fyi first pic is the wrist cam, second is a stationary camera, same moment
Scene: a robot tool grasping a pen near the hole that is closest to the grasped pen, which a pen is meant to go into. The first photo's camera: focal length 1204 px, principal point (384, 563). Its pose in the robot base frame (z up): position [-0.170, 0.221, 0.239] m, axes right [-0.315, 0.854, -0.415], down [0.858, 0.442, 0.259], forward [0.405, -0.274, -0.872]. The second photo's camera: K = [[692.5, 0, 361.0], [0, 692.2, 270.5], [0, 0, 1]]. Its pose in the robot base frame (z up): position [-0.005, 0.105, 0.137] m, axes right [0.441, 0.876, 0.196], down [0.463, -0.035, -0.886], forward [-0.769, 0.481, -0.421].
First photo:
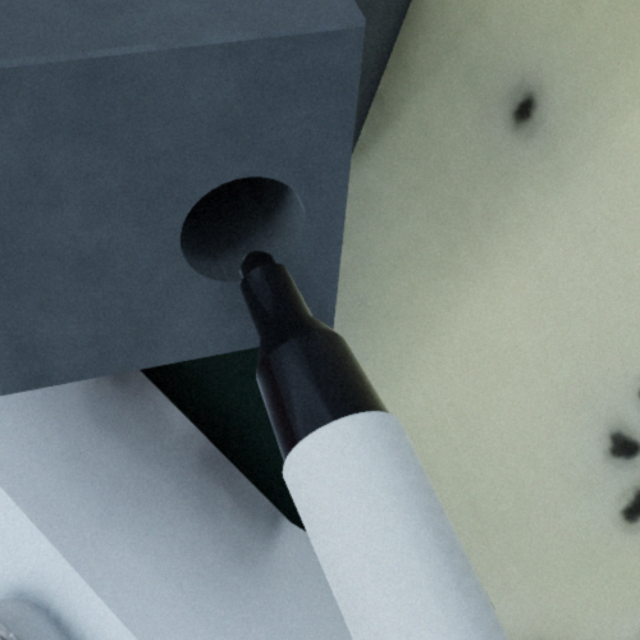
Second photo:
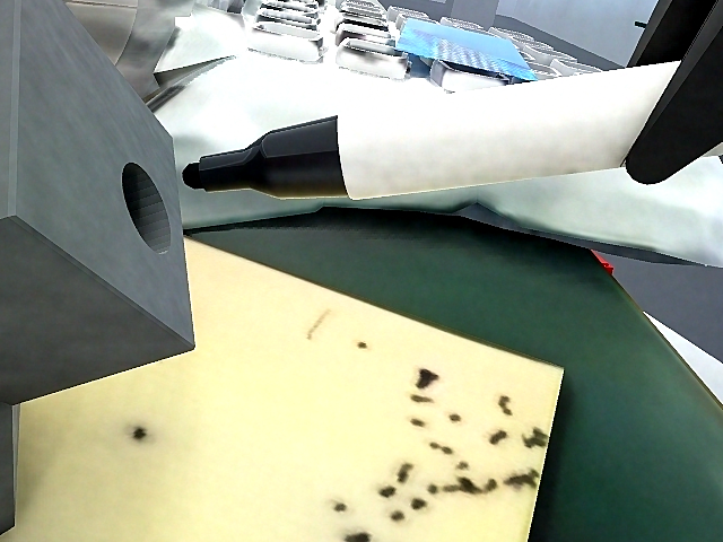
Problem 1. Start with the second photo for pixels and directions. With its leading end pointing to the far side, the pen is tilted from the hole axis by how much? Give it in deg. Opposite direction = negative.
+3
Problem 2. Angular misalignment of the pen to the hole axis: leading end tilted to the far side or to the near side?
far side
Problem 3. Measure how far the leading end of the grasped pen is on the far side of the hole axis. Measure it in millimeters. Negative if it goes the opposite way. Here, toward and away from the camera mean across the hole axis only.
+1.0
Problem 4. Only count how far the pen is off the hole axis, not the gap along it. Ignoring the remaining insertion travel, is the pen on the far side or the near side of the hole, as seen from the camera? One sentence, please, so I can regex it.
It is on the far side.
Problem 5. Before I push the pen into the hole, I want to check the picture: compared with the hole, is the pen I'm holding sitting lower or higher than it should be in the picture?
higher
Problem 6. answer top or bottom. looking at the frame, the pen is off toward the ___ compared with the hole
top
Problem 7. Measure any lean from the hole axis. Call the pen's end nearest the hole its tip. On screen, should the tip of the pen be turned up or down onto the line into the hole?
down
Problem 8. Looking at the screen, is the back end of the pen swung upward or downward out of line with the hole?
downward
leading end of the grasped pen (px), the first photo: (252, 254)
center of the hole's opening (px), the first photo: (243, 231)
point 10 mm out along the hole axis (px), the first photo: (264, 277)
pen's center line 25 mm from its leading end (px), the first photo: (319, 400)
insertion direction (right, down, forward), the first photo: [-0.35, -0.79, 0.50]
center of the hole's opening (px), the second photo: (147, 208)
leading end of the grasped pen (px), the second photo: (183, 177)
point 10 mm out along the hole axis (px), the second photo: (194, 192)
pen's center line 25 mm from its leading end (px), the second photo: (307, 160)
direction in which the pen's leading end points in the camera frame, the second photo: [-0.99, 0.11, 0.13]
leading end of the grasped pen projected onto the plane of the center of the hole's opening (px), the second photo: (142, 190)
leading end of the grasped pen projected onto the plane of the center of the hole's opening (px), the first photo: (234, 214)
